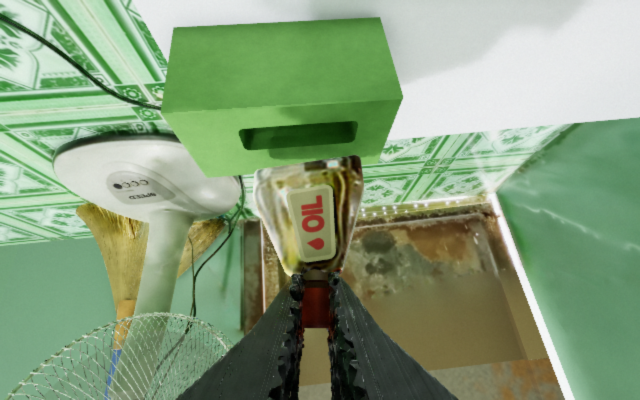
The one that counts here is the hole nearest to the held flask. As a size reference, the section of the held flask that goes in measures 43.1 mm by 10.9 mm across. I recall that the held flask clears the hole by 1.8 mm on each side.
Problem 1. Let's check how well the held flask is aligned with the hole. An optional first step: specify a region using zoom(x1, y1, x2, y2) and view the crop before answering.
zoom(150, 10, 490, 350)
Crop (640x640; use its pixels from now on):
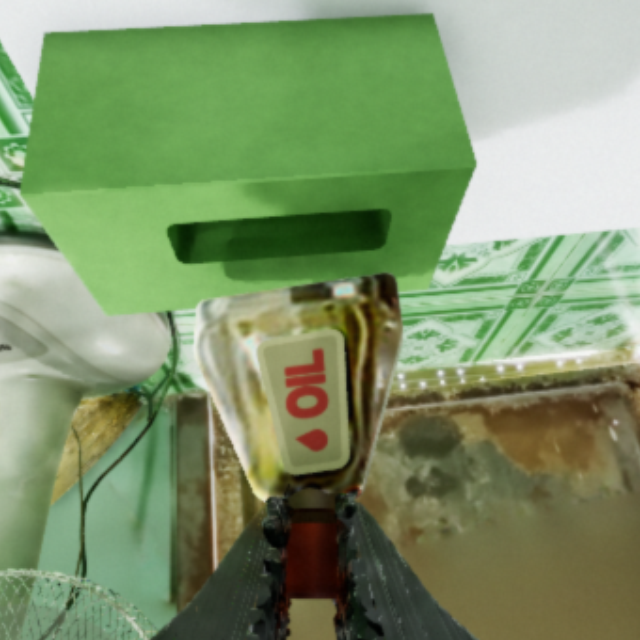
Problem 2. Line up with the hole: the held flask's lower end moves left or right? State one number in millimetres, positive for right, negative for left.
-2.1
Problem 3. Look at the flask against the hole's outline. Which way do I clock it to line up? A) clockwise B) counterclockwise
A
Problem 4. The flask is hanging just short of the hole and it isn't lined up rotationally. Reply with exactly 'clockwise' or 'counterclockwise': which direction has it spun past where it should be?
counterclockwise
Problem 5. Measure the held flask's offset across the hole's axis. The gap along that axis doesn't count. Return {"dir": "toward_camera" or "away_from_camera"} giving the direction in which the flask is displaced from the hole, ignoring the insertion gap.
{"dir": "away_from_camera"}
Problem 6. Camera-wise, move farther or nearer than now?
Nearer
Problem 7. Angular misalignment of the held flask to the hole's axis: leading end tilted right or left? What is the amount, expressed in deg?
right, 0.8 deg
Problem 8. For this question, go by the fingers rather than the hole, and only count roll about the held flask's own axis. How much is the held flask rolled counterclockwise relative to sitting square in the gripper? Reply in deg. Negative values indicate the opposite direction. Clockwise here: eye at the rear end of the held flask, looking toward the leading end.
9.0
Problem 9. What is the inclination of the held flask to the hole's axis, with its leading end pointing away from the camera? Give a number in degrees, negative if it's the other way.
0.6
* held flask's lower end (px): (297, 295)
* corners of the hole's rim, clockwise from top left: (163, 224), (393, 207), (384, 249), (178, 265)
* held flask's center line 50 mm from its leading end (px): (317, 537)
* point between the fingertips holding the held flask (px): (312, 526)
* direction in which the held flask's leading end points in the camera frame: [-0.09, -0.91, 0.41]
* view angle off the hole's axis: 53.3 deg
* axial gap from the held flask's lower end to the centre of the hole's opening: 11.2 mm
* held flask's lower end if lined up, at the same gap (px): (285, 282)
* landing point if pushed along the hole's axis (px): (292, 252)
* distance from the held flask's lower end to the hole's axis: 6.0 mm
